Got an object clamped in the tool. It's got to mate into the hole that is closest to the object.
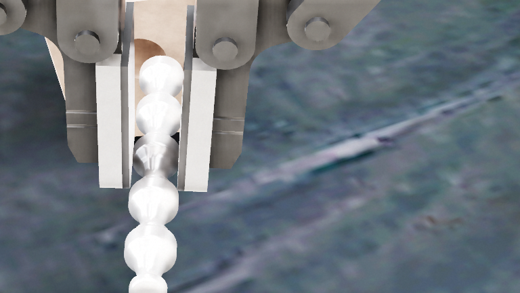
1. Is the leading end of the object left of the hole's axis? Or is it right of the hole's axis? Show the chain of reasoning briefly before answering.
Leading end at (161, 73), hole at (140, 59)
Gap along the axis ≈ 12.8 mm
Pushed straight in, it lands at (164, 40)
Its miss has a component of 22.0 px right
Scale that way ≈ 3.87 px/mm
Offset = 22.0 / 3.87 = 5.7 mm
Answer: right
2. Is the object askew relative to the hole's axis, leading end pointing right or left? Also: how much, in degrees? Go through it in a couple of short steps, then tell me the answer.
Leading end at (161, 73)
50 mm back along its center line: (153, 199)
If it were straight, that would be at (149, 219)
The difference has a component of 2.5 px right
At about 4.52 px/mm, that's 2.5 / 4.52 = 0.6 mm
Its rear end leans asin(0.6 / 50) = 1° that way, so its leading end points left
Answer: left, 1°
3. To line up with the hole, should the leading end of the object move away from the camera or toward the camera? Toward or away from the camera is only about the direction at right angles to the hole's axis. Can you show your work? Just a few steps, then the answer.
Leading end at (161, 73), hole at (140, 59)
Gap along the axis ≈ 12.8 mm
Pushed straight in, it lands at (164, 40)
Its miss has a component of 20.6 px toward the camera
Scale that way ≈ 2.97 px/mm
Offset = 20.6 / 2.97 = 6.9 mm
Answer: away
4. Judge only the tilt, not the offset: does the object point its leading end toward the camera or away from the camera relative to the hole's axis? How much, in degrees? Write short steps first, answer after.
If it were straight, the object would be seen about 41° from end-on
It's seen about 34° from end-on
Its rear end leans 41 - 34 = 7° toward the camera, so its leading end points away from the camera
Answer: away, 7°
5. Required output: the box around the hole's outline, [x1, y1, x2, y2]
[114, 38, 166, 78]
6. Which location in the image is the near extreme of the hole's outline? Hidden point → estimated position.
(142, 38)
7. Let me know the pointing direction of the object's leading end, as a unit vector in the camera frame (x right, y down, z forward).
[-0.02, -0.60, 0.80]
